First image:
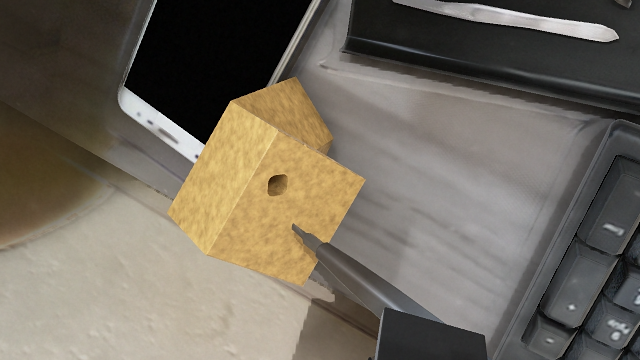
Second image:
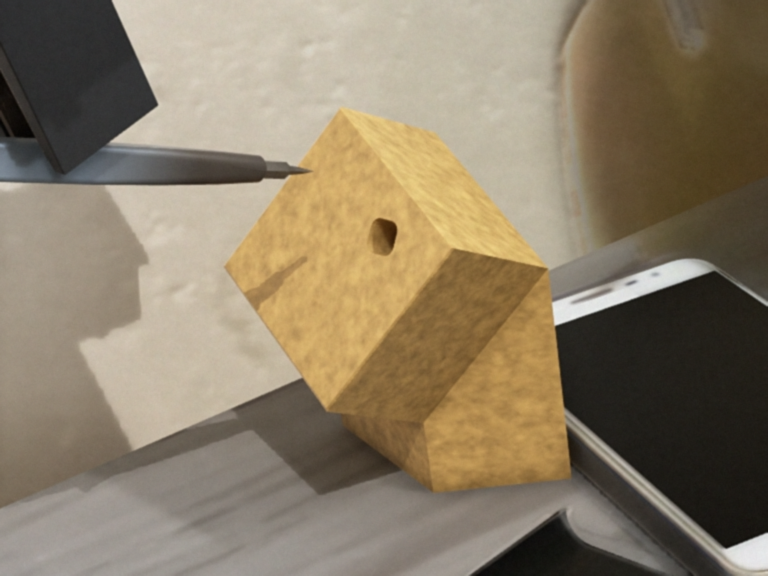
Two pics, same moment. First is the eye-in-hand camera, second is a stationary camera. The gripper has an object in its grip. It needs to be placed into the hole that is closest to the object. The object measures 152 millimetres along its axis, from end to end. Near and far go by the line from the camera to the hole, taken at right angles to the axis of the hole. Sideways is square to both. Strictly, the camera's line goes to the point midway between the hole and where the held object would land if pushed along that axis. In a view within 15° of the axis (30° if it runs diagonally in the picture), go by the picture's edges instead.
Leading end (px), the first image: (292, 226)
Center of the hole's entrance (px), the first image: (277, 185)
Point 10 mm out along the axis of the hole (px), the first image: (292, 195)
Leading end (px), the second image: (310, 170)
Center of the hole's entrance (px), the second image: (382, 237)
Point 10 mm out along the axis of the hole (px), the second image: (354, 231)
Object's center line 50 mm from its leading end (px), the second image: (125, 163)
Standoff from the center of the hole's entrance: 28.1 mm
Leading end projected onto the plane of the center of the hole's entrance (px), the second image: (390, 189)
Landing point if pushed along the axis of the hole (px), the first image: (250, 192)
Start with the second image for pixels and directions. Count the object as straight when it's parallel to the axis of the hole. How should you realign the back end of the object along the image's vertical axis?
Tilt it up
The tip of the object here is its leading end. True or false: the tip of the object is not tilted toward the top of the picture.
False
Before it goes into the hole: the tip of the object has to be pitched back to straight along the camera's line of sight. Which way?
Away from the lens
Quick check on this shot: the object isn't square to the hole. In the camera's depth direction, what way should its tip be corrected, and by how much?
Away from the camera, 8°
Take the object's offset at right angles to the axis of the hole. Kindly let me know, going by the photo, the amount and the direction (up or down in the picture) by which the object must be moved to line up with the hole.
Down, 11.3 mm
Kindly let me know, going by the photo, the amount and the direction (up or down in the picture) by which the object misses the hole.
Up, 11.3 mm
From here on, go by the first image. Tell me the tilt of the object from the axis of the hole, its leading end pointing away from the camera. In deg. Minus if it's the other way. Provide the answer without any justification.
-12
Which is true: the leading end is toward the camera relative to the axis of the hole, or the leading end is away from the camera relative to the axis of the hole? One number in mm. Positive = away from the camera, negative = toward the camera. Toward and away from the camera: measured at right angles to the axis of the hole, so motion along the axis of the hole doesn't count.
-7.9
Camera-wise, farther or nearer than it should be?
Nearer
